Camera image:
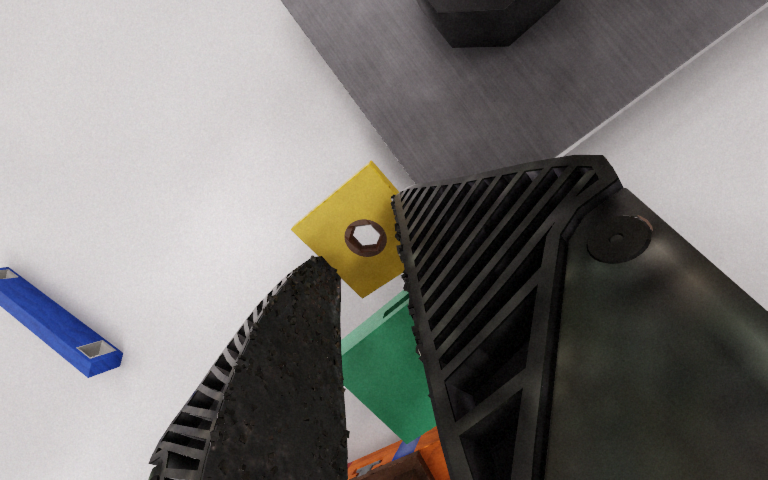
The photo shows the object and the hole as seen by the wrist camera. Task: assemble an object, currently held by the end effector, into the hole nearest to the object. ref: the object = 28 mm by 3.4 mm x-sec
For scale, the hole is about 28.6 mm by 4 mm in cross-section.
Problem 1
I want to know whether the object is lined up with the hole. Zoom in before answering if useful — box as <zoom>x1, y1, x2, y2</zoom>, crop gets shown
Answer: <zoom>290, 170, 500, 380</zoom>
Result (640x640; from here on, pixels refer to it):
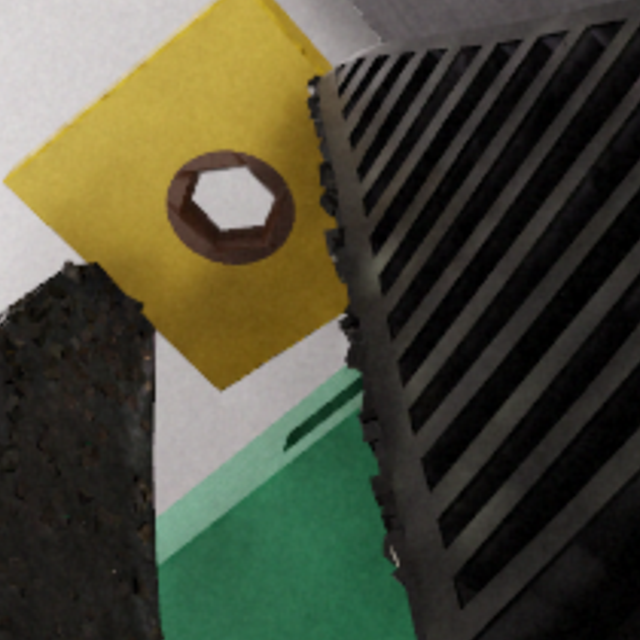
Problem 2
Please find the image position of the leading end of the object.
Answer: [337, 309]
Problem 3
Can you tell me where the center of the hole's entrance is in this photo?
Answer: [390, 360]
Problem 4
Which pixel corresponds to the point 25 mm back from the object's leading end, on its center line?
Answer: [144, 106]
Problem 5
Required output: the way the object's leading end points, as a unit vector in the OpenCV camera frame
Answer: [0.65, 0.69, 0.31]
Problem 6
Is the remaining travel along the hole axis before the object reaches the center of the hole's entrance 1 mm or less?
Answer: No
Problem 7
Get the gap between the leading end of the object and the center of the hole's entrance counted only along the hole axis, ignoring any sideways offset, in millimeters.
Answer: 8.8 mm
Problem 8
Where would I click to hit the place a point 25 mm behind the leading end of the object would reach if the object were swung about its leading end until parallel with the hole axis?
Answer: [139, 106]
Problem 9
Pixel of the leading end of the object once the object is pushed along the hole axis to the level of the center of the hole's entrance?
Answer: [404, 377]
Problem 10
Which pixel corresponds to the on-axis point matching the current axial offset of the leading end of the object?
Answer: [327, 295]
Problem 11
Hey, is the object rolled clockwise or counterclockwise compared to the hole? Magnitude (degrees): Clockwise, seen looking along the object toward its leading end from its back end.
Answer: Clockwise, 6°
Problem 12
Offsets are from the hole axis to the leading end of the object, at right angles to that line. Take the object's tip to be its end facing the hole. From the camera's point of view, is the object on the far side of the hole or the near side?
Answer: The near side
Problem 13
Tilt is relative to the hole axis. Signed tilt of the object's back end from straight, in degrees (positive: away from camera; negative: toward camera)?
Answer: -10°
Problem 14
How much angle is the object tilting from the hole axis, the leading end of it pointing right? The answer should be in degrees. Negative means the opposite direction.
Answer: -1
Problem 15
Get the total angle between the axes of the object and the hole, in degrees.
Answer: 10°
